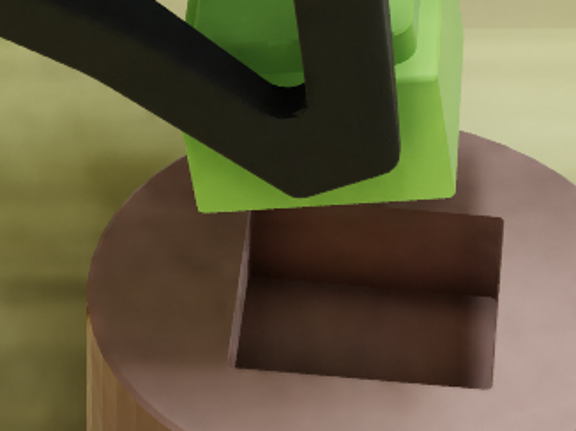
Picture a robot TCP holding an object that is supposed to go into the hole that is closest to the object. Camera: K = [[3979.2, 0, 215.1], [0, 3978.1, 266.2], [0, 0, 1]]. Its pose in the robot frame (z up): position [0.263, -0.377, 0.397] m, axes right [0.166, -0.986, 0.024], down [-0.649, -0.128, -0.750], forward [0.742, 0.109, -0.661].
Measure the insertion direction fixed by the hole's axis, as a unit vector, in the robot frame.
[0.00, 0.00, -1.00]
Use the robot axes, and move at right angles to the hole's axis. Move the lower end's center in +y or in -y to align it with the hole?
-y
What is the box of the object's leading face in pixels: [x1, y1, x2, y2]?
[197, 35, 464, 214]
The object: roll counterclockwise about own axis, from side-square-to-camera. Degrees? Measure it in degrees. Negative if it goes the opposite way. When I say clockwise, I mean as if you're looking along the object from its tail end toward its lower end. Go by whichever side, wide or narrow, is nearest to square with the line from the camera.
-10
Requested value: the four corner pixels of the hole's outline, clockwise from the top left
[251, 196], [504, 217], [492, 390], [226, 367]
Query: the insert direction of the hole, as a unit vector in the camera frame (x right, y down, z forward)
[-0.02, 0.75, 0.66]
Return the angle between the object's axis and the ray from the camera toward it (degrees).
51 degrees
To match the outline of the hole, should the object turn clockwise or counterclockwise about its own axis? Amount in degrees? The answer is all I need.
clockwise, 1 degree
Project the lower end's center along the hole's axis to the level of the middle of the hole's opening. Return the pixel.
[324, 286]
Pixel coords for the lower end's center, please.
[333, 123]
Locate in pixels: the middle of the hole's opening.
[368, 290]
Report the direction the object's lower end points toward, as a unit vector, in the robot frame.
[0.03, -0.17, -0.98]
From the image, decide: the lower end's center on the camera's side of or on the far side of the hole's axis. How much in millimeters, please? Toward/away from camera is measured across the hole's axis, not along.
0 mm
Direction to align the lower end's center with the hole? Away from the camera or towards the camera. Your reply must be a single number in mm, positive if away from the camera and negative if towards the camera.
0
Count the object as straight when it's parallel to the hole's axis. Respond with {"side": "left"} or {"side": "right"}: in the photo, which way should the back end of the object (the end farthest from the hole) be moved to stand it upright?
{"side": "right"}
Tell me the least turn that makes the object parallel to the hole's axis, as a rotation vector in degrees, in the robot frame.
[10, 2, 0]
